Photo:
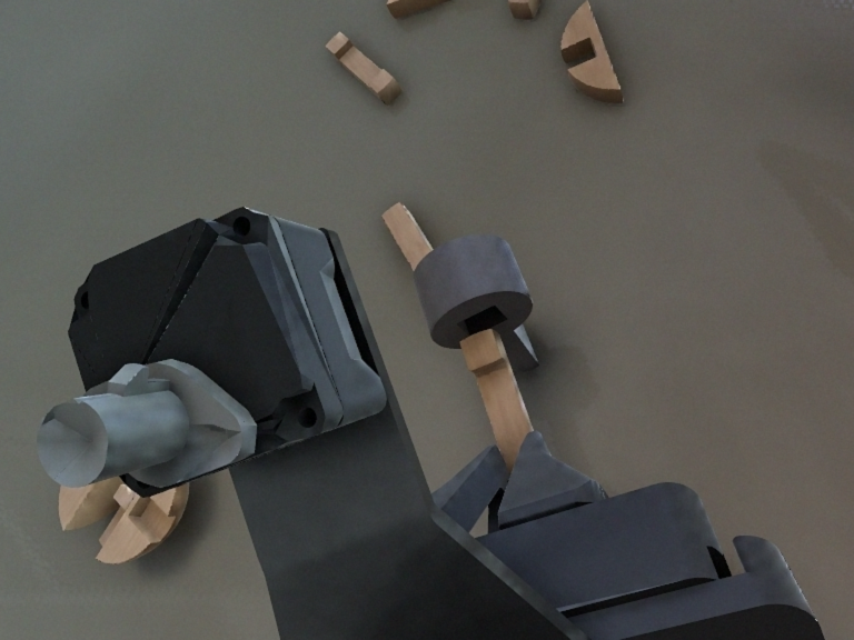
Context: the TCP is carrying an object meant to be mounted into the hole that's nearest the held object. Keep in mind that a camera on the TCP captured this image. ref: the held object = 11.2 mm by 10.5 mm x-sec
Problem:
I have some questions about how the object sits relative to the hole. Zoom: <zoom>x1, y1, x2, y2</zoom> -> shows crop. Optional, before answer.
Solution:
<zoom>380, 260, 570, 450</zoom>
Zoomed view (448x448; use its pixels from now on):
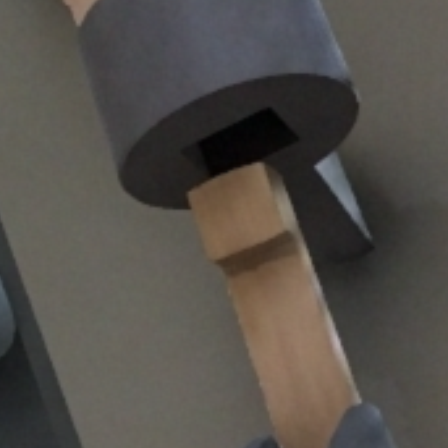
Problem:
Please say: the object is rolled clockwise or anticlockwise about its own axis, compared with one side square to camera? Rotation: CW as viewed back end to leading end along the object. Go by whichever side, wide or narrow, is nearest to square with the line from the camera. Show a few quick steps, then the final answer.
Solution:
Across its leading end, its midline runs from (194, 191) to (268, 160)
Square to the camera, that would run from (192, 189) to (270, 163)
So it's rolled about 12° anticlockwise
Answer: Anticlockwise
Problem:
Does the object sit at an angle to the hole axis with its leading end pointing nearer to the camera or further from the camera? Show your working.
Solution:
If it were straight, the object would be seen about 64° from end-on
It's seen about 72° from end-on
Its back end leans 72 - 64 = 8° further from the camera, so its leading end points nearer to the camera
Answer: Nearer
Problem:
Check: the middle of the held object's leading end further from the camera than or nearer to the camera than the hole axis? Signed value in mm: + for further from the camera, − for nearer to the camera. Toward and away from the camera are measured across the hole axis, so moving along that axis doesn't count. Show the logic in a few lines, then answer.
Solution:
Leading end at (231, 176), hole at (240, 145)
Gap along the axis ≈ 2.0 mm
Pushed straight in, it lands at (226, 163)
Its miss has a component of 12.7 px further from the camera
Scale that way ≈ 3.27 px/mm
Offset = 12.7 / 3.27 = 3.9 mm
Answer: 3.9
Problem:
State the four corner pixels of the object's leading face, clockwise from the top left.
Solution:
(182, 183), (257, 151), (279, 169), (206, 199)
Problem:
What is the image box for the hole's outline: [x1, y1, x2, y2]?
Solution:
[177, 106, 301, 182]
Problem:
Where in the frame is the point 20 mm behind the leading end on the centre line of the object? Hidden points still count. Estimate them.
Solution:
(278, 312)
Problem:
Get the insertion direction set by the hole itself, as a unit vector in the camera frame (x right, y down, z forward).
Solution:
[-0.27, -0.84, 0.48]
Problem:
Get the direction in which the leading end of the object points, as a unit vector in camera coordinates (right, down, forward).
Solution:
[-0.28, -0.89, 0.36]
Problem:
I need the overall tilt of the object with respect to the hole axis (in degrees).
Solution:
7
